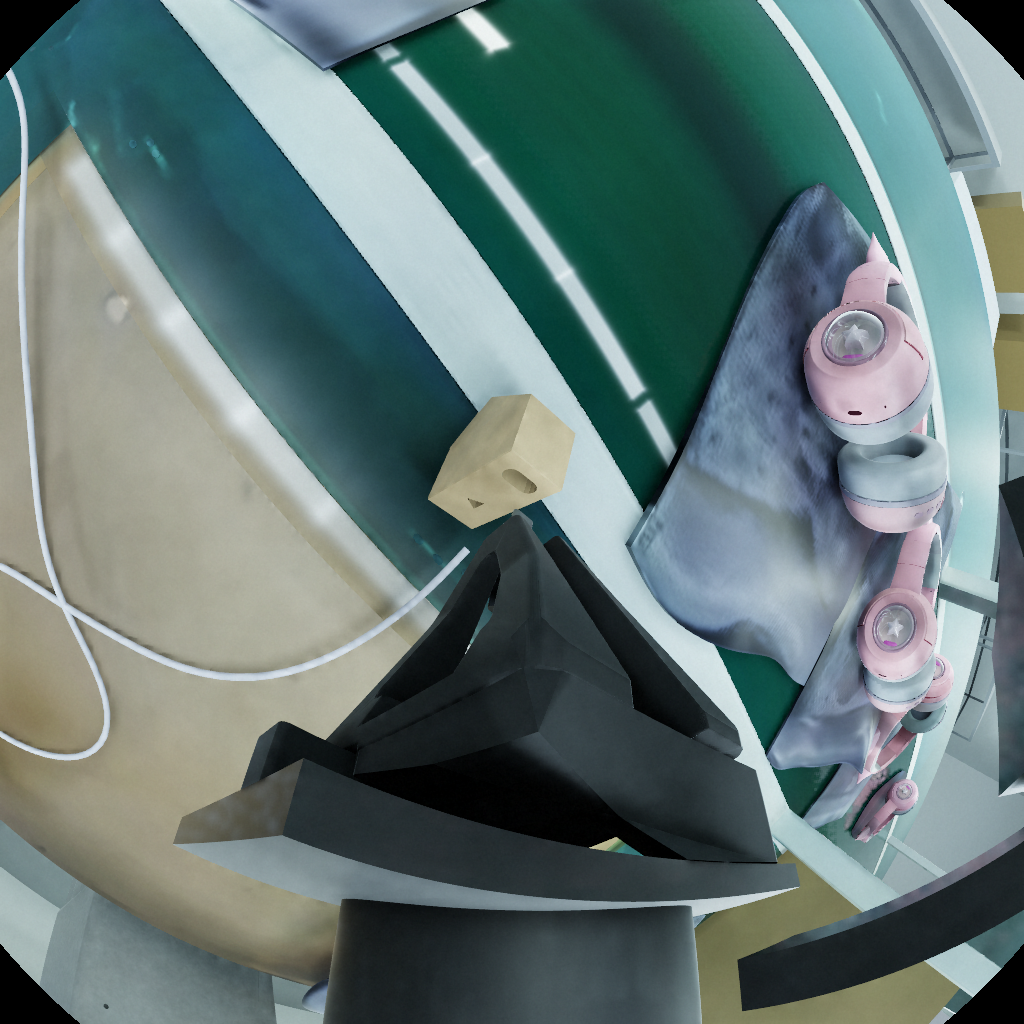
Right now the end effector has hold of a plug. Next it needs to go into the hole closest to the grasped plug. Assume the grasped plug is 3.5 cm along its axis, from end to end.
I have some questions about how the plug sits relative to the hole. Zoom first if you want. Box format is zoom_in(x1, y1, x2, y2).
zoom_in(470, 440, 580, 550)
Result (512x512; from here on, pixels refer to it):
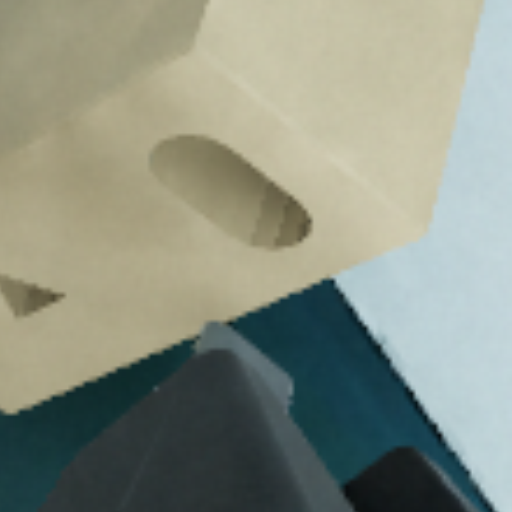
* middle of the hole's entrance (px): (230, 193)
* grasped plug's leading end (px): (247, 357)
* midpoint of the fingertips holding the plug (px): (250, 463)
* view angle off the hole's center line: 53 degrees
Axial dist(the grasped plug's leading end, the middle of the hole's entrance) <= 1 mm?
no
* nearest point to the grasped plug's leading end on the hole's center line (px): (193, 309)
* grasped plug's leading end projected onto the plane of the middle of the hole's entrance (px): (282, 241)
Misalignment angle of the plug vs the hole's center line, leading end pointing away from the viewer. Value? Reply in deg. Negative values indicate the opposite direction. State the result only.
+7
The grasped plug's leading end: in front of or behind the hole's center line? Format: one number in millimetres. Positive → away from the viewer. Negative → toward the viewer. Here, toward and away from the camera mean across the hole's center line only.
+3.7
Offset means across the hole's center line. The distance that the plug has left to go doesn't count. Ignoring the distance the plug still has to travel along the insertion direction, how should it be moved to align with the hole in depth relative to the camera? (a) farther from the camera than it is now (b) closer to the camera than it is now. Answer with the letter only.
b
